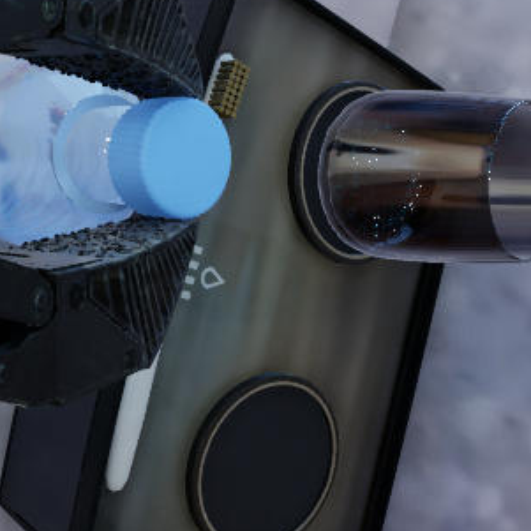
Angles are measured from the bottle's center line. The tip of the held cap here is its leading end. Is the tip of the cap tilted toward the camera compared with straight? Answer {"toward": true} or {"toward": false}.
{"toward": true}
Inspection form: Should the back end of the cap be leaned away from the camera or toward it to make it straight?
The back end should be leaned 6° toward the camera.
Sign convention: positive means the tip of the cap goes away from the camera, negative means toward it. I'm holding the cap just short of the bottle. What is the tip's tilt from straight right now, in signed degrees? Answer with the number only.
-6
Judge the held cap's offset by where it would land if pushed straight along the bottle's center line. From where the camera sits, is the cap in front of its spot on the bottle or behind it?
behind
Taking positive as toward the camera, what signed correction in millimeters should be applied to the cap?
+6.9 mm
